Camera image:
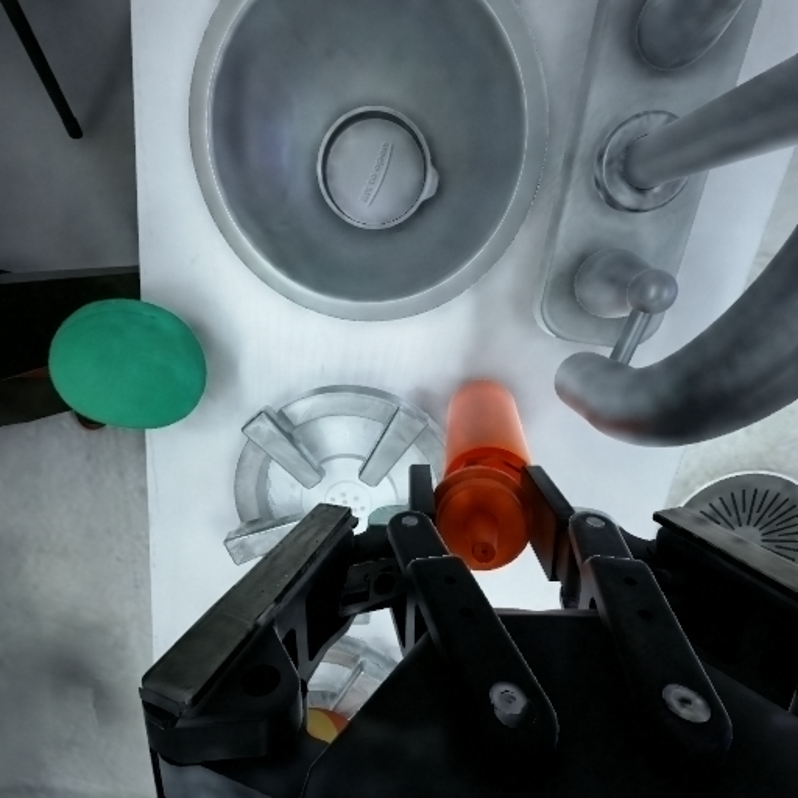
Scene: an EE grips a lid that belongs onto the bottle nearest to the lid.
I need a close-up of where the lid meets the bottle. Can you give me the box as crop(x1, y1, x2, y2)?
crop(350, 410, 610, 670)
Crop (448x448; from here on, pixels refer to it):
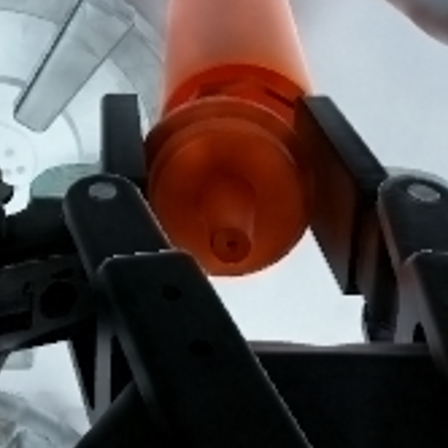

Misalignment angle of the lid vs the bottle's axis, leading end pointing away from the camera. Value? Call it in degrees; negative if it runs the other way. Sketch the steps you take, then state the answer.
If it were straight, the lid would be seen about 32° from end-on
It's seen about 19° from end-on
Its back end leans 32 - 19 = 13° towards the camera, so its leading end points away from the camera
So: +13

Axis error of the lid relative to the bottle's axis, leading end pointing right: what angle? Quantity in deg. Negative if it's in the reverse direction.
-3

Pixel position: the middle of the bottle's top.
(240, 143)

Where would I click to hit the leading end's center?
(221, 182)

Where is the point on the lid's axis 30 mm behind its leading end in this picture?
(241, 241)

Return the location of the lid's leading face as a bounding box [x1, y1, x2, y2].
[132, 95, 311, 268]

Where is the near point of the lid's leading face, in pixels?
(202, 96)

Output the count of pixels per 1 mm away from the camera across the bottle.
4.2

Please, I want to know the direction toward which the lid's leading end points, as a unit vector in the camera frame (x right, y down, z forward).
[0.07, -0.07, 1.00]

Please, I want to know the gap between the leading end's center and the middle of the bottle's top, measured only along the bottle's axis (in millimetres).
14.5 mm

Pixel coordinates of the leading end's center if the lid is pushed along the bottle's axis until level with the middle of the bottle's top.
(215, 146)
